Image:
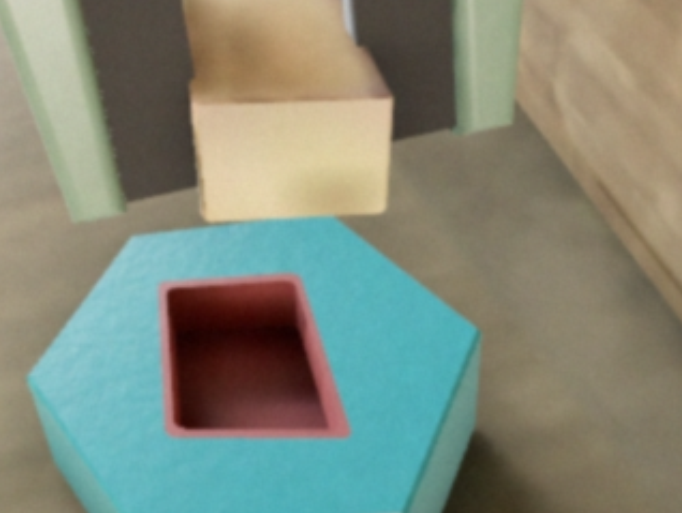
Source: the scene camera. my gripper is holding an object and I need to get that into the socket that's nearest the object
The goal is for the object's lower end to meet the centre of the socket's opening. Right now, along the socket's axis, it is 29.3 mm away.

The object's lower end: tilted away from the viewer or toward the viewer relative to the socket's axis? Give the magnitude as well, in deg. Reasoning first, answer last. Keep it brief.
If it were straight, the object would be seen about 52° from end-on
It's seen about 52° from end-on
Its top leans 52 - 52 = 0°
Answer: 0°
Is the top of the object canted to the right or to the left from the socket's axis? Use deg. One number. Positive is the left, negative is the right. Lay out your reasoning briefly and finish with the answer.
Lower end at (279, 150)
10 mm back along its center line: (270, 56)
If it were straight, that would be at (271, 57)
The difference has a component of 0.8 px to the left
At about 12.26 px/mm, that's 0.8 / 12.26 = 0.1 mm
Its top leans asin(0.1 / 10) = 1° that way, so its lower end points to the right
Answer: 1
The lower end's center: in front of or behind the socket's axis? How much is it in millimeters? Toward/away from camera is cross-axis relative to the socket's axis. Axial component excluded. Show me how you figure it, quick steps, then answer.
Lower end at (279, 150), socket at (245, 352)
Gap along the axis ≈ 29.3 mm
Pushed straight in, it lands at (298, 365)
Its miss has a component of 16.7 px toward the viewer
Scale that way ≈ 7.16 px/mm
Offset = 16.7 / 7.16 = 2.3 mm
Answer: 2.3 mm in front
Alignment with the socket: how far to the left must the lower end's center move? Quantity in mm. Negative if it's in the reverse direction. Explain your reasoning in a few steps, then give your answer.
Lower end at (279, 150), socket at (245, 352)
Gap along the axis ≈ 29.3 mm
Pushed straight in, it lands at (298, 365)
Its miss has a component of 51.1 px to the right
Scale that way ≈ 9.43 px/mm
Offset = 51.1 / 9.43 = 5.4 mm
Answer: 5.4
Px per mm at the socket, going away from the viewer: 7.0
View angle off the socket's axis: 41°
